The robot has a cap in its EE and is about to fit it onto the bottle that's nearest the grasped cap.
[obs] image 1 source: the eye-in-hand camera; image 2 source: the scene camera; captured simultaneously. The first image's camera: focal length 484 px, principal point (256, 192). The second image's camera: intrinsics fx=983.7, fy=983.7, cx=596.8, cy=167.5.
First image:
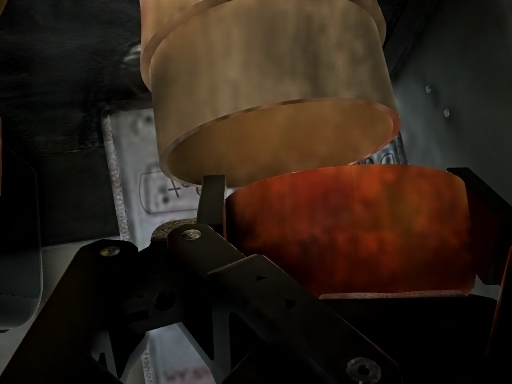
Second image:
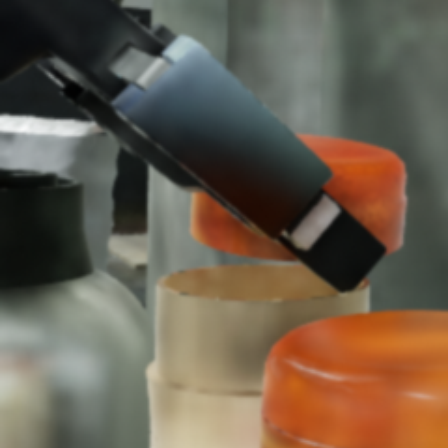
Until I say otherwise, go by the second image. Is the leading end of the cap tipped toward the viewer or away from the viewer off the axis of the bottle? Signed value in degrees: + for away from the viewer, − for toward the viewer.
6.3

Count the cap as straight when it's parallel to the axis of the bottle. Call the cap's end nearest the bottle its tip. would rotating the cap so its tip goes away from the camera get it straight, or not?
no

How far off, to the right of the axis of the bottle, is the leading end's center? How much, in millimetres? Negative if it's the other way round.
10.6

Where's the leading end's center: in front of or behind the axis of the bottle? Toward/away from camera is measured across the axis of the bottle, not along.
Behind

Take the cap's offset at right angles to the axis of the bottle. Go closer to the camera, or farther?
Closer.
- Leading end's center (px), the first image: (339, 201)
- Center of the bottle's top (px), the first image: (279, 153)
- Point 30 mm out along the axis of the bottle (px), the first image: (297, 255)
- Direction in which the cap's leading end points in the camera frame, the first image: [-0.04, -0.96, 0.27]
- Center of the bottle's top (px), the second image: (266, 280)
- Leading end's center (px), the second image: (299, 235)
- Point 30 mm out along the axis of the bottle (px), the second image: (269, 193)
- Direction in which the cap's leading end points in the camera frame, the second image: [-0.12, 0.98, 0.15]
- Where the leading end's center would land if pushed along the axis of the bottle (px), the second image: (298, 268)
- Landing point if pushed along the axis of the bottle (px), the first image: (331, 165)

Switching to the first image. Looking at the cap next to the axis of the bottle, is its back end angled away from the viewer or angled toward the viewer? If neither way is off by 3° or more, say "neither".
neither

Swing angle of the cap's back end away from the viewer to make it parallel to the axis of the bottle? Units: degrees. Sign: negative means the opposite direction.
1.3
